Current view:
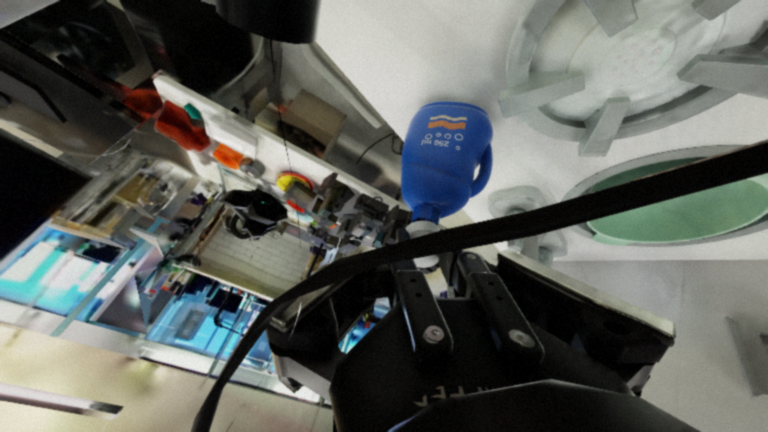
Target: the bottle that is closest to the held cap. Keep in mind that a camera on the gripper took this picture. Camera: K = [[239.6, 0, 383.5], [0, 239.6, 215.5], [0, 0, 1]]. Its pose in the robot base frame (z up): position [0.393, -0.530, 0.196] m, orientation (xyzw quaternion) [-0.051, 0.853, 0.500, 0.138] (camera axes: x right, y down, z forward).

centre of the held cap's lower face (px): [421, 231]
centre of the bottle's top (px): [424, 225]
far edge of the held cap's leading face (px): [420, 241]
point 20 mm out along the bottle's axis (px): [417, 250]
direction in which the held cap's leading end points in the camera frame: [0.03, -0.75, 0.66]
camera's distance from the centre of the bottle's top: 17.1 cm
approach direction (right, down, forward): [0.29, -0.84, 0.46]
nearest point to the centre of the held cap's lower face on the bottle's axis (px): [422, 230]
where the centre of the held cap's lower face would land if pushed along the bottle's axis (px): [423, 226]
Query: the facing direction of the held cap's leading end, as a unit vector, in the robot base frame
[0.27, 0.20, -0.94]
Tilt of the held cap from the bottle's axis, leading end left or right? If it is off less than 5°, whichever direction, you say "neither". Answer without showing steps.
left
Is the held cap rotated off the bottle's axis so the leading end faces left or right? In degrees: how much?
15° left
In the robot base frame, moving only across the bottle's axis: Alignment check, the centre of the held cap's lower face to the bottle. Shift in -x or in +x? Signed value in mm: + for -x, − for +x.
0
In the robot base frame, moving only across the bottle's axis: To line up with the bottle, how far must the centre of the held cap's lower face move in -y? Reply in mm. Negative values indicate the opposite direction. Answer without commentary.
2
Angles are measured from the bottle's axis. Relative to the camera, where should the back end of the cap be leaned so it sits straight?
Away from the camera
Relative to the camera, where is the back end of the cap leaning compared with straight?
Toward the camera
